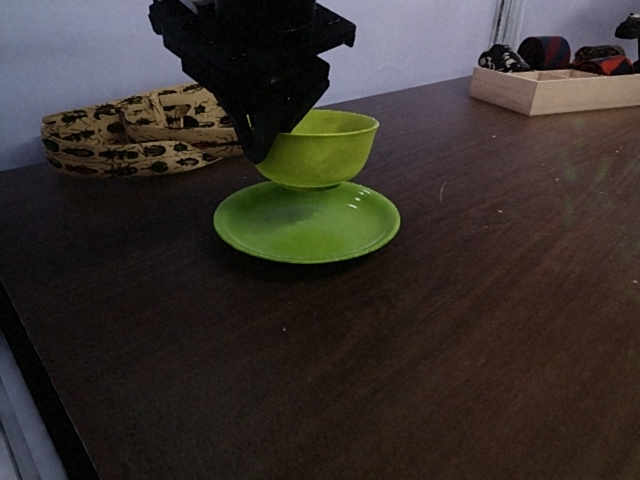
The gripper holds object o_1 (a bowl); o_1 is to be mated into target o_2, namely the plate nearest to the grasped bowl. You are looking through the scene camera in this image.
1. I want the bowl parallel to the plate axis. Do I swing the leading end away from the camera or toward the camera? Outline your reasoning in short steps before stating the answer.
If it were straight, the bowl would be seen about 68° from end-on
It's seen about 73° from end-on
Its upper end leans 73 - 68 = 5° away from the camera, so its leading end points toward the camera
Final answer: away
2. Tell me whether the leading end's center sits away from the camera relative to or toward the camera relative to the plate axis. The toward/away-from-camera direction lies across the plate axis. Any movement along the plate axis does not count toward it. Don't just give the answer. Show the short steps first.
Leading end at [309, 181], plate at [307, 212]
Gap along the axis ≈ 17.6 mm
Pushed straight in, it lands at [308, 199]
Its miss has a component of 12.4 px away from the camera
Scale that way ≈ 0.51 px/mm
Offset = 12.4 / 0.51 = 24.3 mm
Final answer: away
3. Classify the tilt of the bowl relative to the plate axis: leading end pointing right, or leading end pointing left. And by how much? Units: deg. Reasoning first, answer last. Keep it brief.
Leading end at [309, 181]
50 mm back along its center line: [309, 121]
If it were straight, that would be at [309, 122]
The difference has a component of 0.5 px right
At about 1.25 px/mm, that's 0.5 / 1.25 = 0.4 mm
Its upper end leans asin(0.4 / 50) = 0° that way
Final answer: 0 deg
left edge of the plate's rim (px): [220, 212]
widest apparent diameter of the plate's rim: 174 px
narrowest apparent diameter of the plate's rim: 79 px
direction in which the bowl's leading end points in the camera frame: [-0.02, 0.91, 0.42]
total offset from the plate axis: 24.3 mm
